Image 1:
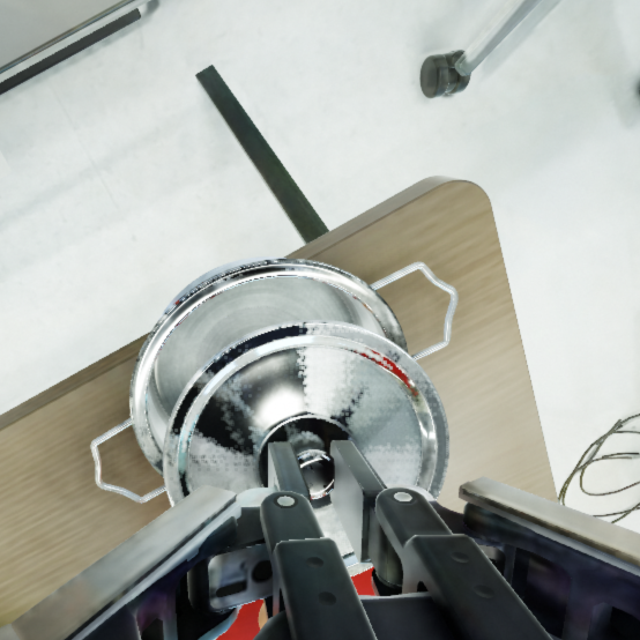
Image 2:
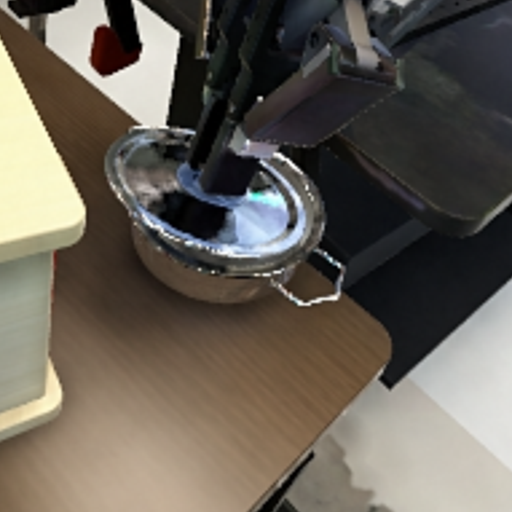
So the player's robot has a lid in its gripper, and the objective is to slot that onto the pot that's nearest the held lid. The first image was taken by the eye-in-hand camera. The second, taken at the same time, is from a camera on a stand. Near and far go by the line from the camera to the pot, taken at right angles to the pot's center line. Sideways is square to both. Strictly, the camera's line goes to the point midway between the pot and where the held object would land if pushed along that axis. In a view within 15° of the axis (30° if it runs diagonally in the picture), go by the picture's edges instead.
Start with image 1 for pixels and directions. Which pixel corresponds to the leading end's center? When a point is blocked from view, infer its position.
(305, 460)
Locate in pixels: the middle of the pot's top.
(274, 401)
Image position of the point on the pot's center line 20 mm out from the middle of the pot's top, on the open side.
(289, 432)
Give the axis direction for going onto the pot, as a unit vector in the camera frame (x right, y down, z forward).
[-0.15, -0.46, 0.87]
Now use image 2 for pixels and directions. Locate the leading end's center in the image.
(209, 189)
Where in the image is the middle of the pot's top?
(229, 197)
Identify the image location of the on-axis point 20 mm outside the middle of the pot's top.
(237, 167)
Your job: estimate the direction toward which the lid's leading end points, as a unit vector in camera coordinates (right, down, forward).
[-0.41, 0.82, 0.41]
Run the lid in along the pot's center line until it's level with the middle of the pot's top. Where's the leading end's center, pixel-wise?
(203, 211)
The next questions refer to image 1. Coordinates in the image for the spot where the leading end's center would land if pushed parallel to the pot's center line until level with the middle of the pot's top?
(294, 436)
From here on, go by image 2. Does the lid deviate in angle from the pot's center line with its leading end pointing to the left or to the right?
Left
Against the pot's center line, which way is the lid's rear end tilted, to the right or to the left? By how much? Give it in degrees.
Right, 8 degrees
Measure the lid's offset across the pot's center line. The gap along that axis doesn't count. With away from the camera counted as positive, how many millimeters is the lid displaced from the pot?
-14 mm
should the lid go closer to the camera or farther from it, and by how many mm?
farther from the camera, 14 mm
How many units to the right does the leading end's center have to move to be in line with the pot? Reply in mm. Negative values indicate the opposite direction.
10
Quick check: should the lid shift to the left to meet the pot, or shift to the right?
It should shift to the right.
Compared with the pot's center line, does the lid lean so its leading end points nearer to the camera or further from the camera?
Nearer
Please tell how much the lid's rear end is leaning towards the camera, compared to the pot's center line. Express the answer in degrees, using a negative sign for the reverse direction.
-11
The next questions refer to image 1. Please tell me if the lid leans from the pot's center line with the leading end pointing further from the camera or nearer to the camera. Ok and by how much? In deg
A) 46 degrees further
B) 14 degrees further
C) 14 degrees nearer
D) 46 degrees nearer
B
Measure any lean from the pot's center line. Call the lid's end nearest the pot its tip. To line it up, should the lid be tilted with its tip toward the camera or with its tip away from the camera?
Tilt it 14° with its tip toward the camera.
